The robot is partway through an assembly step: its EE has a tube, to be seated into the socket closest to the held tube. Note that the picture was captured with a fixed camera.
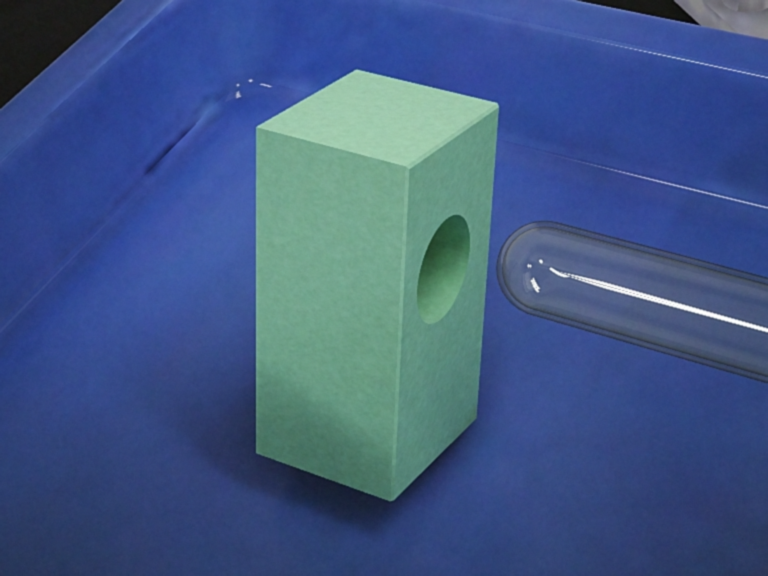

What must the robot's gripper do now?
Move the tube 5.5 mm toward the bottom of the picture and 3.7 mm toward the viewer. Then guide it straight in.
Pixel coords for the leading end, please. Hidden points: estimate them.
[501, 256]
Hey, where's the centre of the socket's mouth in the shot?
[444, 269]
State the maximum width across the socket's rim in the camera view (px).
113
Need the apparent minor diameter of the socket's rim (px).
45
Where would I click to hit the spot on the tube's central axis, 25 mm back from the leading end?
[619, 289]
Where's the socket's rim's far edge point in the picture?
[465, 274]
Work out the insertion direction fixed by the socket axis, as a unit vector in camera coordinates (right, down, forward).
[-0.87, -0.26, 0.42]
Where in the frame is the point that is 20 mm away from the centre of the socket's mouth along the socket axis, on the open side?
[536, 296]
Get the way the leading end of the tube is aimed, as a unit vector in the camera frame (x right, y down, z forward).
[-0.87, -0.26, 0.42]
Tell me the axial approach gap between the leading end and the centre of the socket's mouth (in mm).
9.4
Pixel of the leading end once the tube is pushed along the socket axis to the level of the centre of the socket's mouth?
[458, 244]
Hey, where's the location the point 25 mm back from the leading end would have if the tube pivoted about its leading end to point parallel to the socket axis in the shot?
[619, 289]
